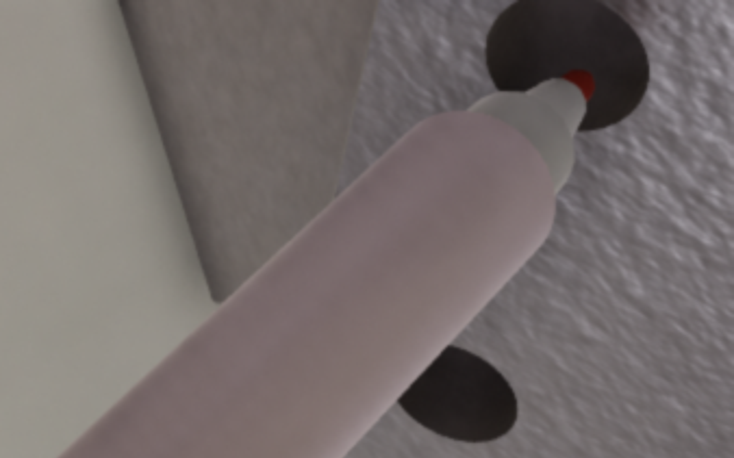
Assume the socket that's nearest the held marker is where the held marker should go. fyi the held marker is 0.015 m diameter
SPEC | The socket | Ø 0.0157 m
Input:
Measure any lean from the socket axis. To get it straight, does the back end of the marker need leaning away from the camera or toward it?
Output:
Away from the camera
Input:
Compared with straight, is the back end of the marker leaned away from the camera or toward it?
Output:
Toward the camera
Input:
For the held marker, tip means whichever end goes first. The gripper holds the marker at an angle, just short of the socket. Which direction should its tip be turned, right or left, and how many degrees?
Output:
Left, 8.0 degrees
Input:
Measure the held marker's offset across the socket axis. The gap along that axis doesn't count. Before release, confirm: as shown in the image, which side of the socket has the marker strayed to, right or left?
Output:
Right
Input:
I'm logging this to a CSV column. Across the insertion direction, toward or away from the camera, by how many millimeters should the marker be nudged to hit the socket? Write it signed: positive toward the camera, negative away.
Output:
-2
